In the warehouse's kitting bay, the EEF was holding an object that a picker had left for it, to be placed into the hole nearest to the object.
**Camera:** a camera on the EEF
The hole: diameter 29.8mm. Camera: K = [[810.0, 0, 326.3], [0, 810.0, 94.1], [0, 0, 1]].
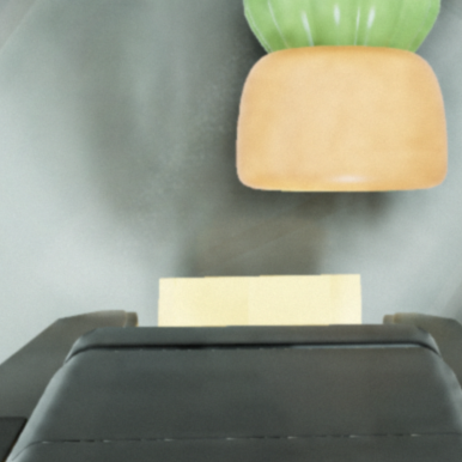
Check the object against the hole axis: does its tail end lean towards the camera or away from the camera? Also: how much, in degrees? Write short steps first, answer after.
Leading end at (259, 275)
10 mm back along its center line: (260, 343)
If it were straight, that would be at (259, 342)
The difference has a component of 2.3 px towards the camera
At about 1.55 px/mm, that's 2.3 / 1.55 = 1.5 mm
Its tail end leans asin(1.5 / 10) = 9° that way, so its leading end points away from the camera
Answer: Towards, 9°
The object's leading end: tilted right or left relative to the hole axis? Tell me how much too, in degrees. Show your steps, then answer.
Leading end at (259, 275)
10 mm back along its center line: (260, 343)
If it were straight, that would be at (259, 342)
The difference has a component of 1.1 px right
At about 6.59 px/mm, that's 1.1 / 6.59 = 0.2 mm
Its tail end leans asin(0.2 / 10) = 1° that way, so its leading end points left
Answer: Left, 1°
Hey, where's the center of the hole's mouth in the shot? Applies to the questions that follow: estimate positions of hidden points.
(341, 186)
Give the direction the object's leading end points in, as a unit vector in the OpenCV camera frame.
[-0.03, -0.98, 0.22]
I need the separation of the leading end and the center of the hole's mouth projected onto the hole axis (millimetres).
13.0 mm
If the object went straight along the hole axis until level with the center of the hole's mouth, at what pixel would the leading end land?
(259, 190)
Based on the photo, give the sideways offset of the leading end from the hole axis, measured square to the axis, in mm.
19.4 mm
